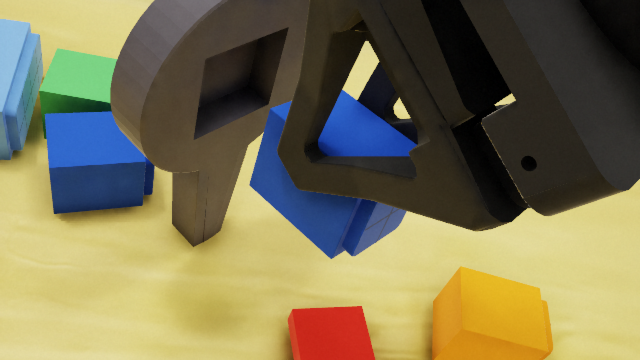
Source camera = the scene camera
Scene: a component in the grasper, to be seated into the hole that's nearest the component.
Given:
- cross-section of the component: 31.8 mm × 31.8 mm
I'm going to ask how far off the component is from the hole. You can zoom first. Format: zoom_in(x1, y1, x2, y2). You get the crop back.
zoom_in(130, 0, 440, 310)
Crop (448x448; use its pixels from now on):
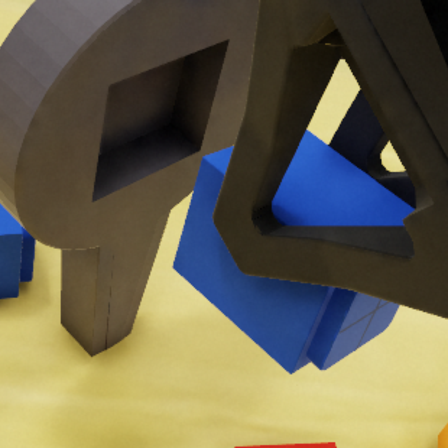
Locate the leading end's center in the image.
x=235, y=195
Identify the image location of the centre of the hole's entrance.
x=159, y=121
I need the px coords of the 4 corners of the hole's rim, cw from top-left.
x=109, y=85, x=229, y=38, x=200, y=150, x=91, y=202
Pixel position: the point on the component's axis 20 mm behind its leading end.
x=297, y=245
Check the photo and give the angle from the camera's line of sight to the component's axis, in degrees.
62
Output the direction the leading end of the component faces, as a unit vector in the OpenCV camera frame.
[-0.70, -0.59, 0.40]
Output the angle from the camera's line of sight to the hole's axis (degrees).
60
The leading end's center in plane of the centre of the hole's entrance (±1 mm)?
No
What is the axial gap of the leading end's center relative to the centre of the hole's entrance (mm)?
28.2
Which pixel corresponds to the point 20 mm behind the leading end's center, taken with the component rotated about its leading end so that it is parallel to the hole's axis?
x=296, y=250
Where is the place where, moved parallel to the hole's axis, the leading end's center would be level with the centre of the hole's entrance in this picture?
x=156, y=122
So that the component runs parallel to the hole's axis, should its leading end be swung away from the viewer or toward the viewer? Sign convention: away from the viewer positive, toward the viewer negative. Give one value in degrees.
-4
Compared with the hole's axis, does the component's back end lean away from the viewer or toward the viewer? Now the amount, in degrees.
4° toward
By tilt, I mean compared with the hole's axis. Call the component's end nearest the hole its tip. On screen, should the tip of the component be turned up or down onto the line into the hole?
up
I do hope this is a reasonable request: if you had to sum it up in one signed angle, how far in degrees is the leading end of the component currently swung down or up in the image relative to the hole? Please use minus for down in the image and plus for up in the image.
-3°
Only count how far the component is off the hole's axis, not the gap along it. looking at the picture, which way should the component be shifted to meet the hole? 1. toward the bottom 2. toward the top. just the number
2
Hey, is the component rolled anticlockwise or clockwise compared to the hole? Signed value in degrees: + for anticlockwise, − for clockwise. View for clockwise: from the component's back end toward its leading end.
-7
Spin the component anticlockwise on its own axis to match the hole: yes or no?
Yes
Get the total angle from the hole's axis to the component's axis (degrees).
5
